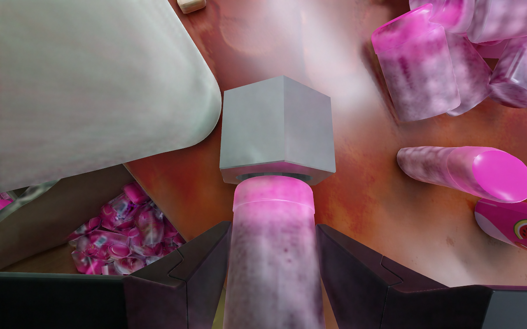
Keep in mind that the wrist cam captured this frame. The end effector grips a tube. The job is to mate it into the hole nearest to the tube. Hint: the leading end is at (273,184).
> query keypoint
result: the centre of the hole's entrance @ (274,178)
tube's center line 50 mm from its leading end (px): (274,300)

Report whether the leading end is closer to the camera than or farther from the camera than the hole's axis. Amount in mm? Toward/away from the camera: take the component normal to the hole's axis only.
Can't tell exactly from this view: somewhere between 16.0 mm closer and 5.0 mm closer. A closer look or another angle would help.
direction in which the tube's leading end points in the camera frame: [0.02, -0.80, 0.59]
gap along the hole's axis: 4.9 mm

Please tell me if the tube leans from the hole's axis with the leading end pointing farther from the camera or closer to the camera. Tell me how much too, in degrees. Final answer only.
farther, 21°

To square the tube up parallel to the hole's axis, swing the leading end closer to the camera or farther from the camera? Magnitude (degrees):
closer, 21°

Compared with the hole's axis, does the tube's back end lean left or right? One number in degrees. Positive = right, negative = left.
0
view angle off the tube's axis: 58°
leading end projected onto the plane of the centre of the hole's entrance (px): (273,175)
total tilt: 21°
